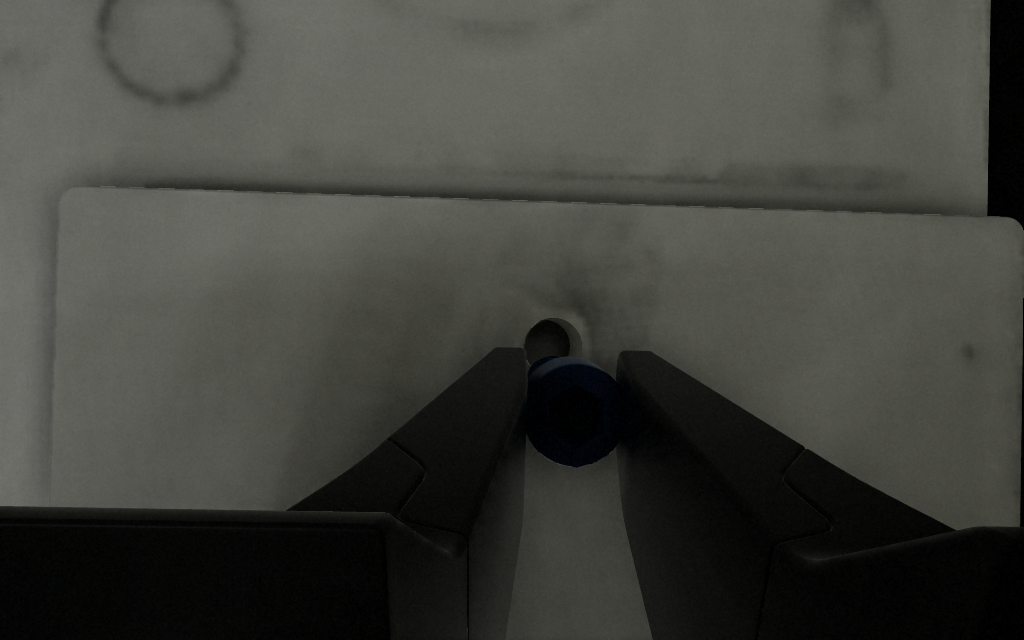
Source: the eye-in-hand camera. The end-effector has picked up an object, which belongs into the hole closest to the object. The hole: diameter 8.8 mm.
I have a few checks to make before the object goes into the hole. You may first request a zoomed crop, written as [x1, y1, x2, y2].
[430, 280, 650, 500]
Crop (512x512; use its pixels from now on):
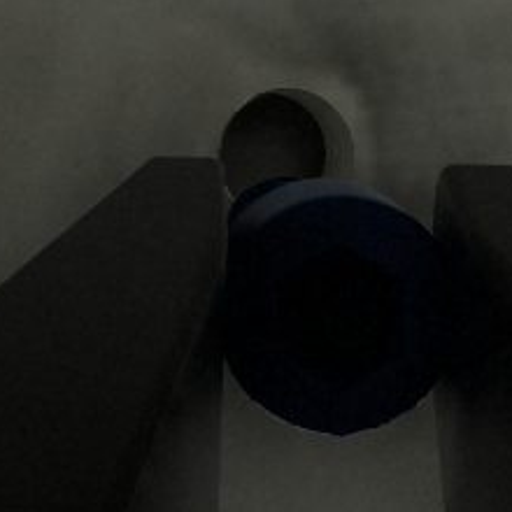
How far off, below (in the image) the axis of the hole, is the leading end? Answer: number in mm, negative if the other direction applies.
5.2
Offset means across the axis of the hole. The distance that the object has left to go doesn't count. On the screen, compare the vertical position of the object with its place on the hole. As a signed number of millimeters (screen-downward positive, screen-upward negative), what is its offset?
+5.2 mm
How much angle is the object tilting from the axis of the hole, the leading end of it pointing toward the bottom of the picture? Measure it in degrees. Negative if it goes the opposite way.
-5.0
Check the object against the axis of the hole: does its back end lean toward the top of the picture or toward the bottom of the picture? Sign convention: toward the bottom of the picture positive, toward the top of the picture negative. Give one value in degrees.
5.0
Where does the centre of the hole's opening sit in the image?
[286, 157]
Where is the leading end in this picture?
[282, 237]
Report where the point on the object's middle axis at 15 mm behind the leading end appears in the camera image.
[310, 275]
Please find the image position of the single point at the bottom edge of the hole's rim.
[286, 224]
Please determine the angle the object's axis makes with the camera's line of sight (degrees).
10.4
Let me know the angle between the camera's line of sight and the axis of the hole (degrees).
6.6
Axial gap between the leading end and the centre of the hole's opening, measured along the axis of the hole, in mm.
Can't tell exactly when looking along the axis: probably 0 to 8 mm. A side view would help.
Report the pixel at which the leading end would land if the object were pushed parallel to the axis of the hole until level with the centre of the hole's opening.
[279, 236]
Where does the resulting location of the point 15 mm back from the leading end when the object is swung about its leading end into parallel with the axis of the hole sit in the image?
[311, 252]
